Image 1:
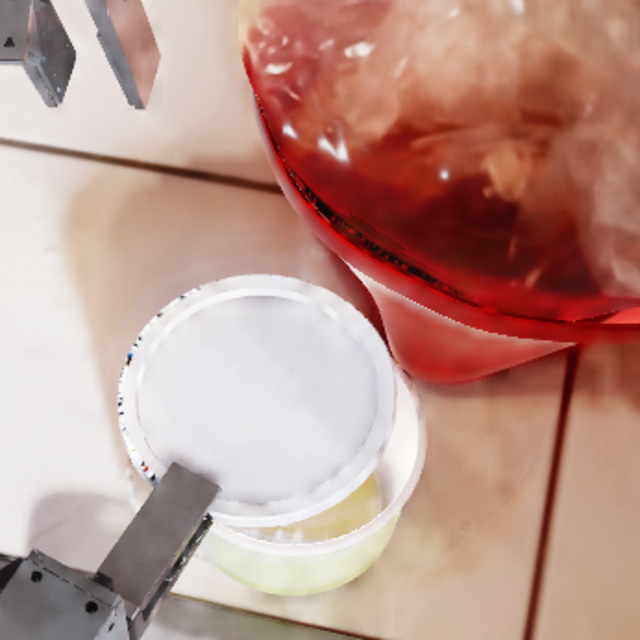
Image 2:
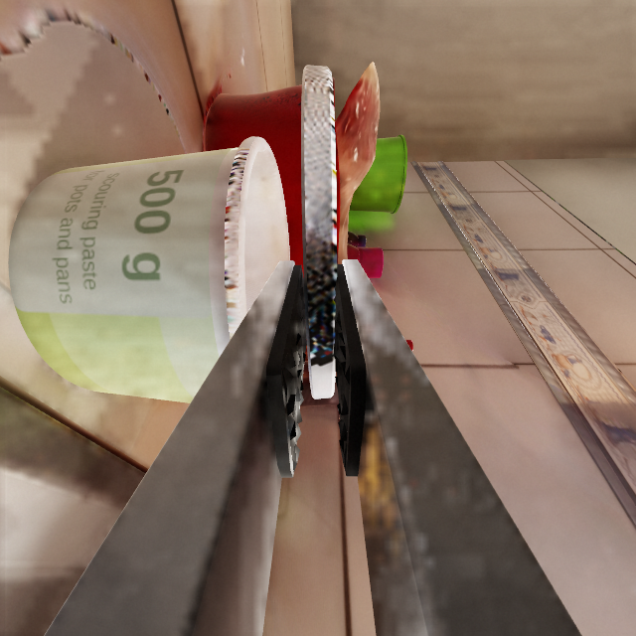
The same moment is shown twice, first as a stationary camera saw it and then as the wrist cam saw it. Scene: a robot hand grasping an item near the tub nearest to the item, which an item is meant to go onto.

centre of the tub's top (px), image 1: (290, 431)

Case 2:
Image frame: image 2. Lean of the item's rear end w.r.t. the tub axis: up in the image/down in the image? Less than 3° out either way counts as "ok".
ok
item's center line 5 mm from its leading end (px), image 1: (256, 395)
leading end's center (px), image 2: (312, 253)
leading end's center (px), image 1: (256, 401)

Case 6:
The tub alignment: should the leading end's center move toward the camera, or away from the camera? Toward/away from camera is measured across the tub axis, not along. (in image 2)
away

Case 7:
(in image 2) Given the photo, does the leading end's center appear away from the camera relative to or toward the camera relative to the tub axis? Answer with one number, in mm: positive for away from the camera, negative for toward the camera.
-7.0
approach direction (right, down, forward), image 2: [-1.00, 0.01, 0.02]
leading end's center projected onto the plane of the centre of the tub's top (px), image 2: (274, 254)
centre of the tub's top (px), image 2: (278, 287)
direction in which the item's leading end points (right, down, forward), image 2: [-1.00, 0.02, 0.02]
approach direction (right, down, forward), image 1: [0.12, 0.48, 0.87]
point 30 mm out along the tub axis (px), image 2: (339, 286)
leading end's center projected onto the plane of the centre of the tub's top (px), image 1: (257, 418)
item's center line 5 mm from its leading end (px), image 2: (323, 253)
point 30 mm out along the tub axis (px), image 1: (290, 401)

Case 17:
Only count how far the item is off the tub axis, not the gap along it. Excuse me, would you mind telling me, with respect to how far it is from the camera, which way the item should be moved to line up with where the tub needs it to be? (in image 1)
Nearer the camera

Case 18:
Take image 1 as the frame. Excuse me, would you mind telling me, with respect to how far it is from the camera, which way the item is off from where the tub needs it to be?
Too far from the camera
